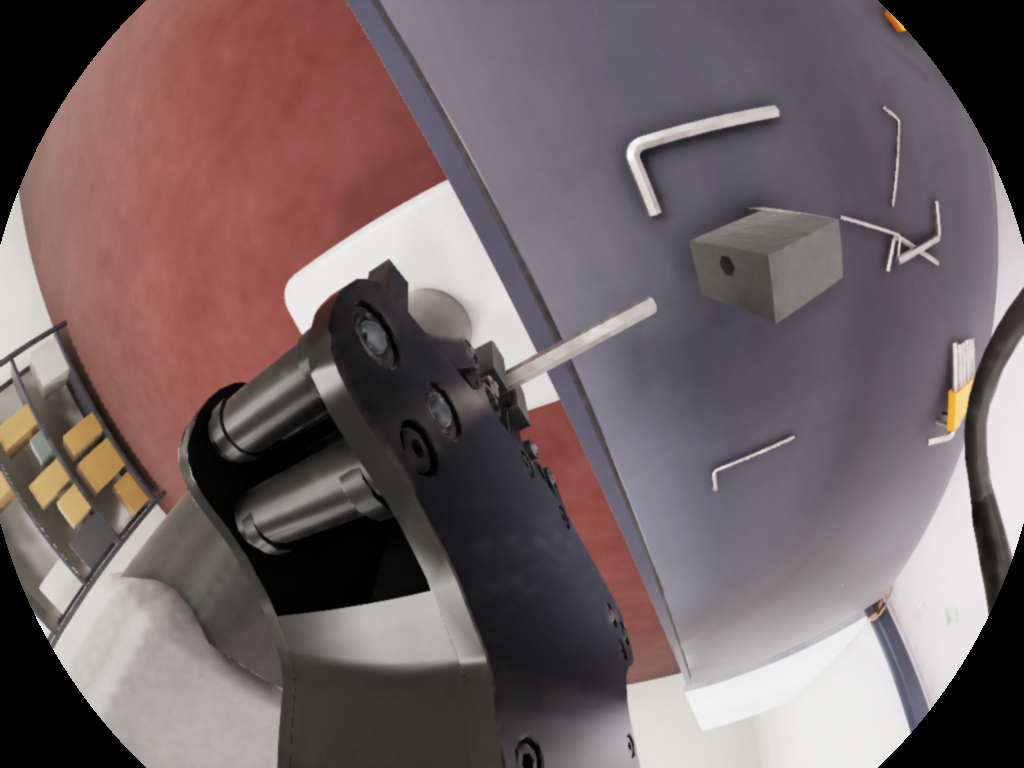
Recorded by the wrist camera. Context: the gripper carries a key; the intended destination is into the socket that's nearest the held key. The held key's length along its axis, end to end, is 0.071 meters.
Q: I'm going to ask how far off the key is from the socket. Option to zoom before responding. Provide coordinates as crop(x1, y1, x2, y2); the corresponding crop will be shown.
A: crop(530, 160, 810, 440)
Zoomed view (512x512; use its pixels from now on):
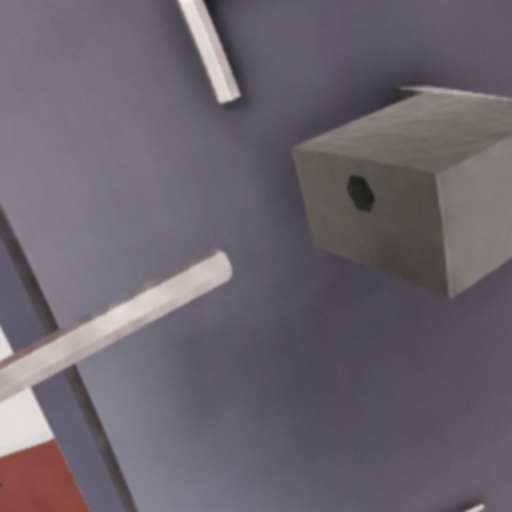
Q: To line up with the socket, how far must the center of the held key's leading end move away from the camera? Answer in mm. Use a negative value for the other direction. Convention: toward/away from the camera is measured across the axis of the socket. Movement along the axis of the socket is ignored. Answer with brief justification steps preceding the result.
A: Leading end at (223, 261), socket at (360, 193)
Gap along the axis ≈ 33.2 mm
Pushed straight in, it lands at (373, 187)
Its miss has a component of 14.1 px towards the camera
Scale that way ≈ 3.46 px/mm
Offset = 14.1 / 3.46 = 4.1 mm
Final answer: 4.1
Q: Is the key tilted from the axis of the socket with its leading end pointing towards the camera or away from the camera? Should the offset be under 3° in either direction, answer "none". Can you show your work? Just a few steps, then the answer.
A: If it were straight, the key would be seen about 64° from end-on
It's seen about 69° from end-on
Its rear end leans 69 - 64 = 5° away from the camera, so its leading end points towards the camera
Final answer: towards
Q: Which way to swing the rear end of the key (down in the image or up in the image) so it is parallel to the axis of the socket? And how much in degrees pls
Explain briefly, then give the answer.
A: Leading end at (223, 261)
30 mm back along its center line: (49, 355)
If it were straight, that would be at (49, 350)
The difference has a component of 4.7 px down in the image
At about 7.04 px/mm, that's 4.7 / 7.04 = 0.7 mm
Its rear end leans asin(0.7 / 30) = 1° that way, so its leading end points up in the image
Final answer: up, 1°
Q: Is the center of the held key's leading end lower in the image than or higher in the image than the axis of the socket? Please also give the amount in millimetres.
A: 0.0 mm
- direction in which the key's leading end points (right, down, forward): [0.88, -0.47, -0.08]
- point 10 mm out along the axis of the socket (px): (321, 213)
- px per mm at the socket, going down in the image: 5.8
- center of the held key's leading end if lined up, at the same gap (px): (213, 267)
